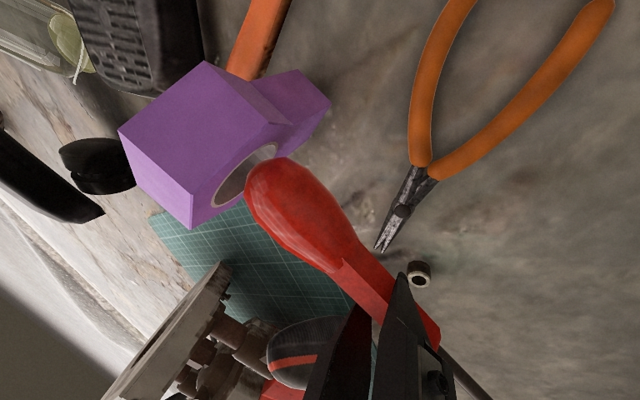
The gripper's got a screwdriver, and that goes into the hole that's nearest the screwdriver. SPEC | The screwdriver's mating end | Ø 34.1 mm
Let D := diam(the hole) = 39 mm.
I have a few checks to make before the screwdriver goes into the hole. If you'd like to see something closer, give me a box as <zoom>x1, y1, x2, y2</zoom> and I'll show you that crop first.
<zoom>100, 30, 410, 340</zoom>
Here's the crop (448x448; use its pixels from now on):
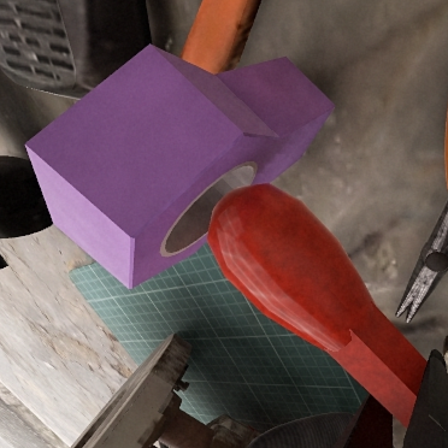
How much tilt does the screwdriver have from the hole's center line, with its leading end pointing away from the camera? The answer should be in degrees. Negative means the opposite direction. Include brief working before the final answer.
If it were straight, the screwdriver would be seen about 77° from end-on
It's seen about 72° from end-on
Its tail end leans 77 - 72 = 5° towards the camera, so its leading end points away from the camera
=> 5
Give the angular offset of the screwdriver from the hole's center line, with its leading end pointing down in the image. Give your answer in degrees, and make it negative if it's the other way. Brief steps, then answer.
Leading end at (228, 201)
50 mm back along its center line: (334, 309)
If it were straight, that would be at (337, 302)
The difference has a component of 7.8 px down in the image
At about 2.99 px/mm, that's 7.8 / 2.99 = 2.6 mm
Its tail end leans asin(2.6 / 50) = 3° that way, so its leading end points up in the image
=> -3
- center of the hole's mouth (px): (212, 210)
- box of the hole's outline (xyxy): [164, 165, 253, 253]
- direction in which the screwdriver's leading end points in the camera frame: [-0.70, -0.71, 0.02]
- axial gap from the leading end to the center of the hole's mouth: 2.3 mm
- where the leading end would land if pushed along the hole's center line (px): (223, 196)
